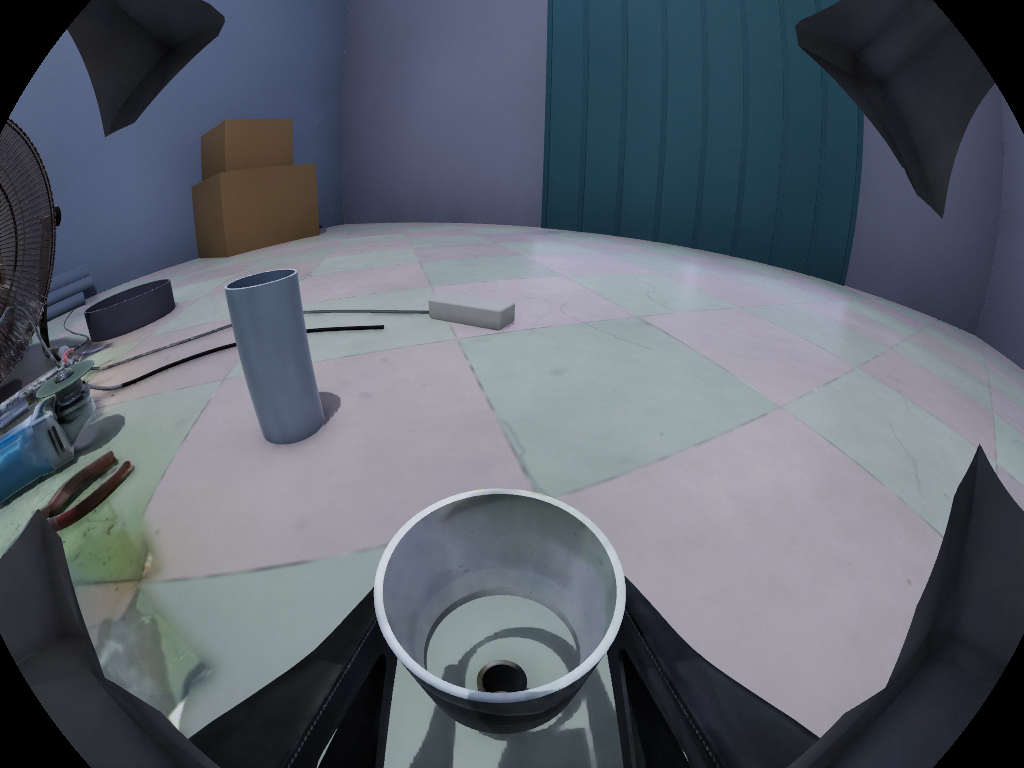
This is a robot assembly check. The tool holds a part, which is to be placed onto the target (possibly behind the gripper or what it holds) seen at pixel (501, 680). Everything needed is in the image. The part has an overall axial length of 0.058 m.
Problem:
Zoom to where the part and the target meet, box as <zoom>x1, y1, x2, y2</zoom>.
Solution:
<zoom>360, 478, 650, 768</zoom>
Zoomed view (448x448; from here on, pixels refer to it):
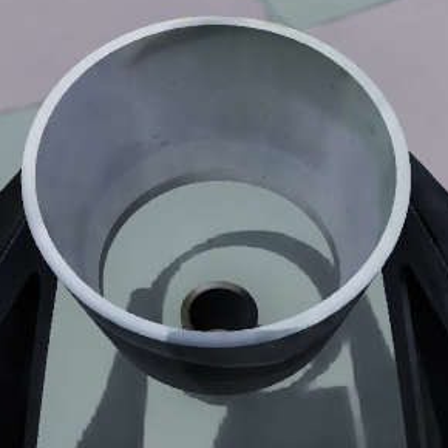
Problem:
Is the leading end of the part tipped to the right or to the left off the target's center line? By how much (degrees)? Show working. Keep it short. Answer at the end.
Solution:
Leading end at (219, 278)
50 mm back along its center line: (216, 182)
If it were straight, that would be at (221, 158)
The difference has a component of 5.1 px to the left
At about 6.72 px/mm, that's 5.1 / 6.72 = 0.8 mm
Its rear end leans asin(0.8 / 50) = 1° that way, so its leading end points to the right
So: 1° right
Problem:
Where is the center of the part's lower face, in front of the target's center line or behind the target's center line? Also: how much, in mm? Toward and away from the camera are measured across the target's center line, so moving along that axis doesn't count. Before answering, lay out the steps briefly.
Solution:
Leading end at (219, 278), target at (219, 313)
Gap along the axis ≈ 16.1 mm
Pushed straight on, it lands at (219, 302)
Its miss has a component of 10.6 px away from the viewer
Scale that way ≈ 3.7 px/mm
Offset = 10.6 / 3.7 = 2.9 mm
So: 2.9 mm behind
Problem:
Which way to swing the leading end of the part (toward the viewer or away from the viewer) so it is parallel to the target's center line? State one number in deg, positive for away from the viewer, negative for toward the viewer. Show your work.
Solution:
If it were straight, the part would be seen about 22° from end-on
It's seen about 17° from end-on
Its rear end leans 22 - 17 = 5° toward the viewer, so its leading end points away from the viewer
So: -5
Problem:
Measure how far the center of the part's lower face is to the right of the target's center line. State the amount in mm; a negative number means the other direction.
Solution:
0.0
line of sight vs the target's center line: 19°
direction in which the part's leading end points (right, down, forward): [-0.01, 0.84, 0.54]
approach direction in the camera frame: [-0.02, 0.88, 0.47]
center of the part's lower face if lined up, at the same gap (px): (219, 290)
